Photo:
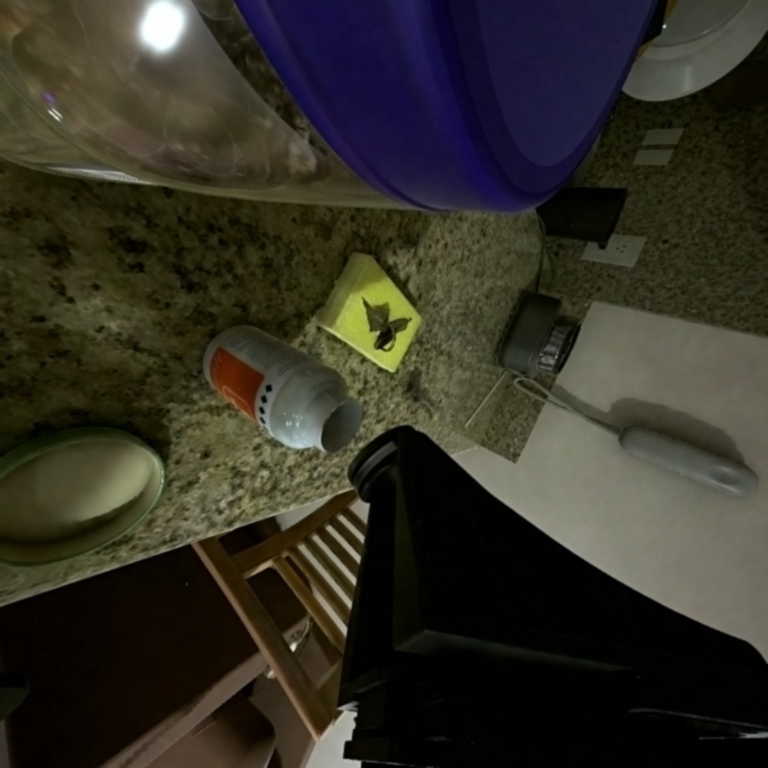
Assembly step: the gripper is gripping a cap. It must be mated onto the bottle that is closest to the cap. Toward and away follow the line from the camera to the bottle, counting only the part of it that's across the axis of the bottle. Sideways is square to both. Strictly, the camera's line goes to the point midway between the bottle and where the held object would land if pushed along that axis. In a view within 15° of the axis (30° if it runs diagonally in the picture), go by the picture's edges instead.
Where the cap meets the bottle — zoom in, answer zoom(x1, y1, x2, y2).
zoom(290, 380, 440, 530)
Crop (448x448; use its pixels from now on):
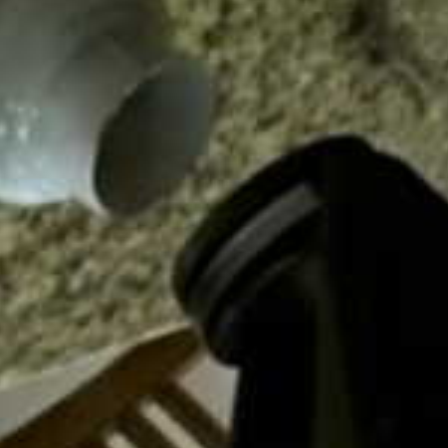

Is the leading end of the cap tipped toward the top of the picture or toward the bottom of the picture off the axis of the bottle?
Up

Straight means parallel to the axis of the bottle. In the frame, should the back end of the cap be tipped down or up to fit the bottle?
up

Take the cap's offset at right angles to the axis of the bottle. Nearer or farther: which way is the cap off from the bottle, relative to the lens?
Farther

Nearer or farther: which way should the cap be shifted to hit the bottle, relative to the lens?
Nearer

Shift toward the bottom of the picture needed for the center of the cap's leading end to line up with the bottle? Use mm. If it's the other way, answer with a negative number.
-1
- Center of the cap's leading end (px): x=275, y=220
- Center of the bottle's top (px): x=158, y=139
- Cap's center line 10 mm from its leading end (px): x=311, y=267
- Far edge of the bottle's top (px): x=198, y=166
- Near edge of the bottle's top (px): x=110, y=108
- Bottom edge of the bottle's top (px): x=105, y=219
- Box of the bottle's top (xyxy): [86, 56, 221, 221]
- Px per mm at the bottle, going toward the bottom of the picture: 5.9
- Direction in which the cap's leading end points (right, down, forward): [-0.56, -0.64, 0.52]
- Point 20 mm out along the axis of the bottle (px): x=243, y=195
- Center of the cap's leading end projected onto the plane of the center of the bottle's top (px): x=171, y=151
